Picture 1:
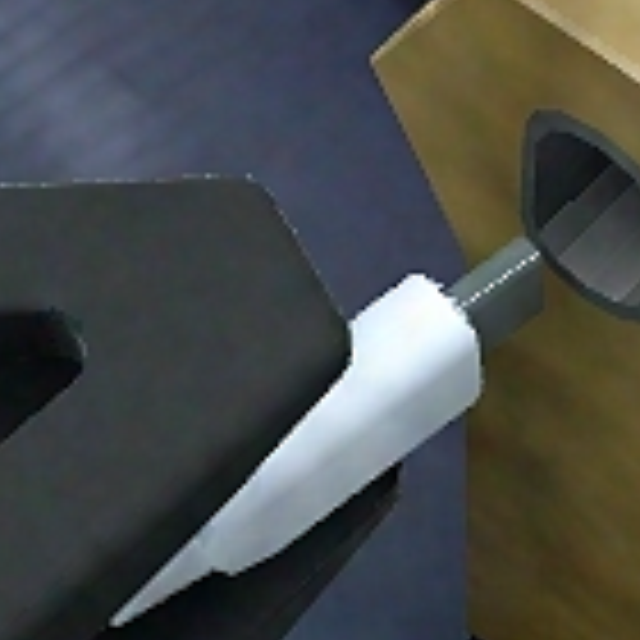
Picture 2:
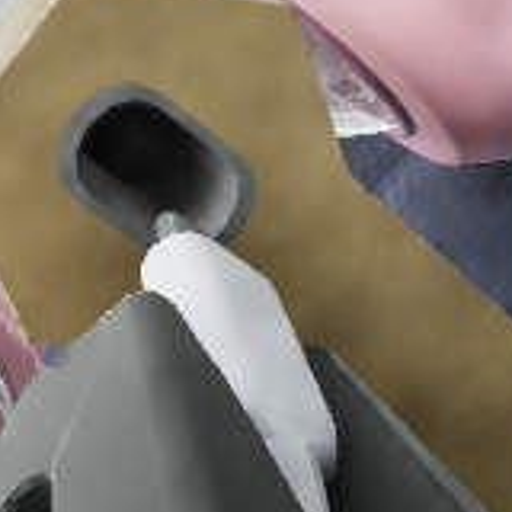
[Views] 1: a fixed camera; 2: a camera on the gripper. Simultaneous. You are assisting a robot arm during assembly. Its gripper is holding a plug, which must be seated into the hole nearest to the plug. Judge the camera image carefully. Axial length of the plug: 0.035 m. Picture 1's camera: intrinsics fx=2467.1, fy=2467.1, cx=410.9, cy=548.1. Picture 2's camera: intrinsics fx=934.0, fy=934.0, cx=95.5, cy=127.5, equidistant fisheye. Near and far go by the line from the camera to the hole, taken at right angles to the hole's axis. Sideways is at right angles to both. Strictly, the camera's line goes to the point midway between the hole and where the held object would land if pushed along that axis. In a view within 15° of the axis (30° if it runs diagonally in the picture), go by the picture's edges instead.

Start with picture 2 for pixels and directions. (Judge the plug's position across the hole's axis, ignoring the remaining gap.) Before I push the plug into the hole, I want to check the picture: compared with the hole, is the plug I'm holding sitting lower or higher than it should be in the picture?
lower
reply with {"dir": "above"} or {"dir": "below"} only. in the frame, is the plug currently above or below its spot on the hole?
{"dir": "below"}
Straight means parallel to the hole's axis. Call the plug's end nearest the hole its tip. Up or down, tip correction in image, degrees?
Down 11°
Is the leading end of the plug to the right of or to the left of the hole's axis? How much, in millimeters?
right, 2.7 mm
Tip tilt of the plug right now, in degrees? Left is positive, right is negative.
-3°
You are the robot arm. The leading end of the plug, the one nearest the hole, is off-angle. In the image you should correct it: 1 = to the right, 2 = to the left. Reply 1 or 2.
2
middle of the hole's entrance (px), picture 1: (592, 220)
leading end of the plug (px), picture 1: (531, 274)
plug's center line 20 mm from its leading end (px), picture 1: (283, 460)
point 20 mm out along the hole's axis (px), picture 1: (378, 435)
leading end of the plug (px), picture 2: (195, 242)
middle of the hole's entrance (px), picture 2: (158, 177)
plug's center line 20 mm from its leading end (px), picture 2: (246, 392)
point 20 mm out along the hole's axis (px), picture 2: (216, 255)
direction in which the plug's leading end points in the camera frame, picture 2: [-0.08, -0.39, 0.92]
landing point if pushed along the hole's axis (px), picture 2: (187, 232)
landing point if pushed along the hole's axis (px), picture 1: (560, 245)
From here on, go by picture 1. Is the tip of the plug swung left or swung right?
It's swung right.
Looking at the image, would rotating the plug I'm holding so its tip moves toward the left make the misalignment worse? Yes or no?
No
